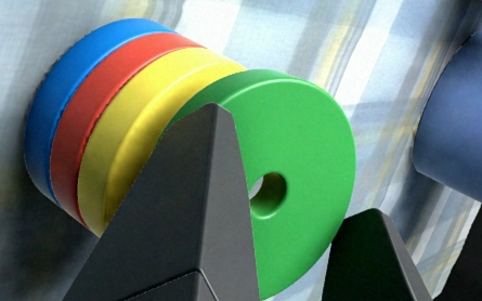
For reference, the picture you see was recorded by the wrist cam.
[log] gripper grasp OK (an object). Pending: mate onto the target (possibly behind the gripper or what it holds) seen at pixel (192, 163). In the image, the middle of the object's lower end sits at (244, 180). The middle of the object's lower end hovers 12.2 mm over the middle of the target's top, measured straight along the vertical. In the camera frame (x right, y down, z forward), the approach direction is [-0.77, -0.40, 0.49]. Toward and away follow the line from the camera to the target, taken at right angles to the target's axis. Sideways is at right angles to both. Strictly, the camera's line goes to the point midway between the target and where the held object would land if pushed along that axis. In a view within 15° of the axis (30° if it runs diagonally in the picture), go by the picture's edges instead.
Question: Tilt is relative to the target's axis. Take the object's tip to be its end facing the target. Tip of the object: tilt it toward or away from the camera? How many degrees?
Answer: Toward, 21°
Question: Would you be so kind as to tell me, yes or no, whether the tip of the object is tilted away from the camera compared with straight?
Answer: Yes
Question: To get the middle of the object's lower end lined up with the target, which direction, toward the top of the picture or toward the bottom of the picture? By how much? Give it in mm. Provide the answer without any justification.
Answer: down, 2.5 mm
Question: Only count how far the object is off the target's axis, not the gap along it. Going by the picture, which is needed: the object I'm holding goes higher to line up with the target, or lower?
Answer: lower
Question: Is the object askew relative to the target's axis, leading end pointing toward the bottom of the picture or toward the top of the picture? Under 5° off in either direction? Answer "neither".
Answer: neither
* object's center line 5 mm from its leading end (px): (259, 190)
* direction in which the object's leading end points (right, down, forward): [-0.59, -0.24, 0.77]
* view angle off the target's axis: 58°
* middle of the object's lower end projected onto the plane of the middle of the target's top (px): (197, 151)
